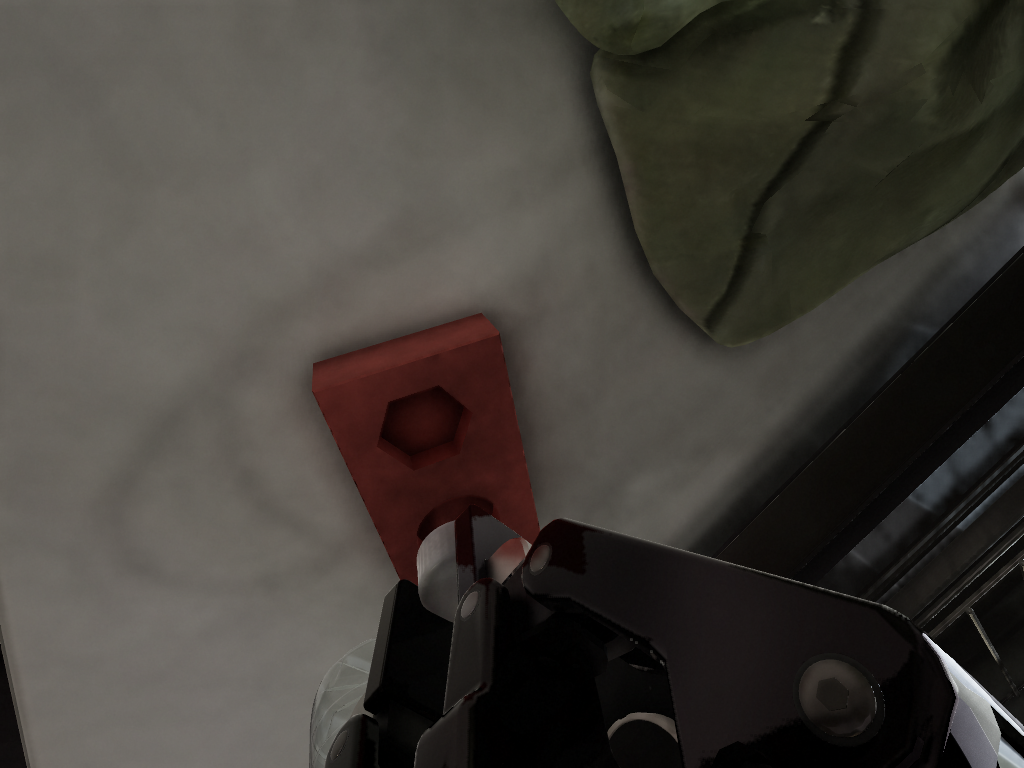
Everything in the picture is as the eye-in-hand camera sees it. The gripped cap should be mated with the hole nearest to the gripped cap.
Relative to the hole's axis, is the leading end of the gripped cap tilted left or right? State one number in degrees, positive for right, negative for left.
7
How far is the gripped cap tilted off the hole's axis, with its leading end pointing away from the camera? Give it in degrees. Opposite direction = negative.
7
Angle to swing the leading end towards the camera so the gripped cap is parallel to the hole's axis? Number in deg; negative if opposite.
7
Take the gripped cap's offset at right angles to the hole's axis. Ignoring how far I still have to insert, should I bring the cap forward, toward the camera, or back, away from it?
I should bring it back.
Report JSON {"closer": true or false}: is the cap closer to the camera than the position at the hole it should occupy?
{"closer": true}
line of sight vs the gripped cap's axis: 42°
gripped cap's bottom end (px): x=462, y=556
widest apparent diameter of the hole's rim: 88 px
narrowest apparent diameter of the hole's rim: 62 px
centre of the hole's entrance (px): x=459, y=530
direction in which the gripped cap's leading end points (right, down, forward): [-0.20, -0.36, 0.91]
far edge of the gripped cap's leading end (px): x=473, y=589
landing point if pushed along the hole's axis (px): x=450, y=521
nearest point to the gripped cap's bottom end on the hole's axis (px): x=471, y=565
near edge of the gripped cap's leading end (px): x=451, y=521
